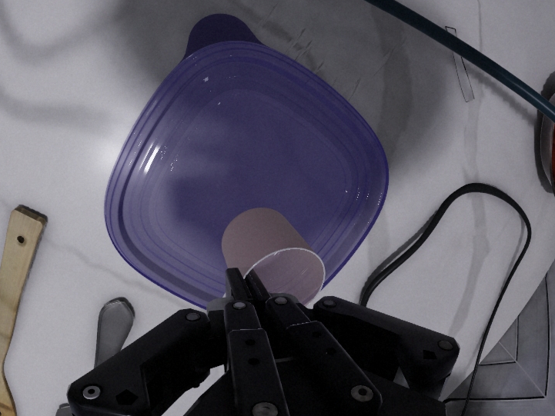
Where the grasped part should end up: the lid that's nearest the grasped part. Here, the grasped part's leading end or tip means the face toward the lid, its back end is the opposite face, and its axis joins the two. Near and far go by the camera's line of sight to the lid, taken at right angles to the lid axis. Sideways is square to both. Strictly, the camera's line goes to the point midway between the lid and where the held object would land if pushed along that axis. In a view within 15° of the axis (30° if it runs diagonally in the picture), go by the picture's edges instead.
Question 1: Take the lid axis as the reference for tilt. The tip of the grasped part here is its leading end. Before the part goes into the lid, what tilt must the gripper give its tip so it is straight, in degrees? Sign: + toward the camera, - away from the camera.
-10°
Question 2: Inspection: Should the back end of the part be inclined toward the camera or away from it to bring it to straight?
The back end should be inclined 10° toward the camera.
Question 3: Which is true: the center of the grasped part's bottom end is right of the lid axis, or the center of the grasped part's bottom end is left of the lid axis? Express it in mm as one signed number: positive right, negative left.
-12.0
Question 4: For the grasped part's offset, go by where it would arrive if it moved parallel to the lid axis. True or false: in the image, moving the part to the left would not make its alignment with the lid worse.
False
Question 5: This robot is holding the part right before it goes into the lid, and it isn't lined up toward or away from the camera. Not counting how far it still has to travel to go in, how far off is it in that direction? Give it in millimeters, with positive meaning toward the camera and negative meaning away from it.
-17.1 mm
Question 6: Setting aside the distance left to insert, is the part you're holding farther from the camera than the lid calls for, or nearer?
Farther
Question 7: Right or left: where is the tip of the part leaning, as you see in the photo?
left
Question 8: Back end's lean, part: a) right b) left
a
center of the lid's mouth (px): (258, 203)
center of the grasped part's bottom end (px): (255, 237)
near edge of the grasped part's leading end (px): (240, 212)
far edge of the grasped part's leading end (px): (268, 260)
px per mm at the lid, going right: 1.6
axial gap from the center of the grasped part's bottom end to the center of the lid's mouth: 4.3 mm
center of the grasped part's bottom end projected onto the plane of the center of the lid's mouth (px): (253, 235)
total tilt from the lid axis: 10 deg
